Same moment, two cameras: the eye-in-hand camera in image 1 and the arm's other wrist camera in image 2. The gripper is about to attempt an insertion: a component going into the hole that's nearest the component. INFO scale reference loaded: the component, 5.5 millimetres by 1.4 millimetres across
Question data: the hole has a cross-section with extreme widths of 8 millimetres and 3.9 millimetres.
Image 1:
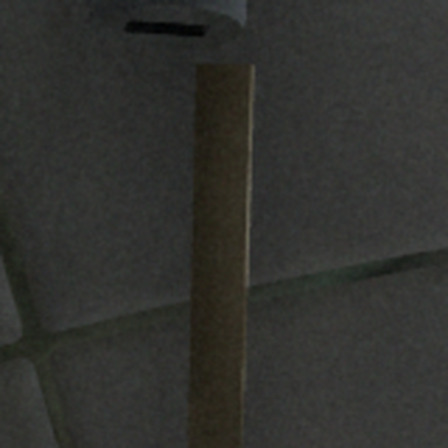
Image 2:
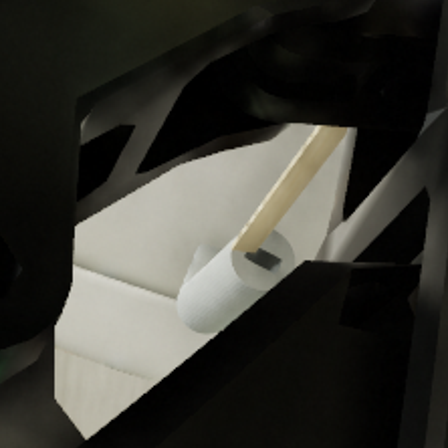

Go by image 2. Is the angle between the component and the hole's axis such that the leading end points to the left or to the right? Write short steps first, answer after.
Leading end at (243, 248)
30 mm back along its center line: (295, 178)
If it were straight, that would be at (289, 207)
The difference has a component of 5.1 px to the right
At about 5.09 px/mm, that's 5.1 / 5.09 = 1.0 mm
Its tail end leans asin(1.0 / 30) = 2° that way, so its leading end points to the left
Answer: Left

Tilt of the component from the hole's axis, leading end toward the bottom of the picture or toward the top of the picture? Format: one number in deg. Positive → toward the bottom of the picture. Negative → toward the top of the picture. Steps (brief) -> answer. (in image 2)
Leading end at (243, 248)
30 mm back along its center line: (295, 178)
If it were straight, that would be at (289, 207)
The difference has a component of 31.0 px toward the top of the picture
At about 4.89 px/mm, that's 31.0 / 4.89 = 6.3 mm
Its tail end leans asin(6.3 / 30) = 12° that way, so its leading end points toward the bottom of the picture
Answer: 12

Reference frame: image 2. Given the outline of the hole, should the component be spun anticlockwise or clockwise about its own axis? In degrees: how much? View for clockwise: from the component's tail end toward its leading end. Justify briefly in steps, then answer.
Across its leading end, its midline runs from (231, 247) to (255, 250)
Matched to the hole, that would run from (231, 242) to (254, 254)
So it's rolled about 25° anticlockwise
Answer: 25° clockwise
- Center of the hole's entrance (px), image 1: (166, 28)
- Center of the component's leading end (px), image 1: (224, 64)
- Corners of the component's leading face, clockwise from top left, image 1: (194, 63), (251, 63), (254, 64), (198, 64)
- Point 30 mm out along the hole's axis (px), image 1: (159, 325)
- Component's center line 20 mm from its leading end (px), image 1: (219, 264)
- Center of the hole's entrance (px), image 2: (263, 258)
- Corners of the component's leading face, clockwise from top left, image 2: (230, 244), (255, 247), (255, 253), (231, 250)
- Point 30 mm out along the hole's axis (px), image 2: (310, 219)
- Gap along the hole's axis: 3.8 mm
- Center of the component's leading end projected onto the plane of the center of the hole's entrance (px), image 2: (238, 253)
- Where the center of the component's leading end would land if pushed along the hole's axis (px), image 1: (225, 27)
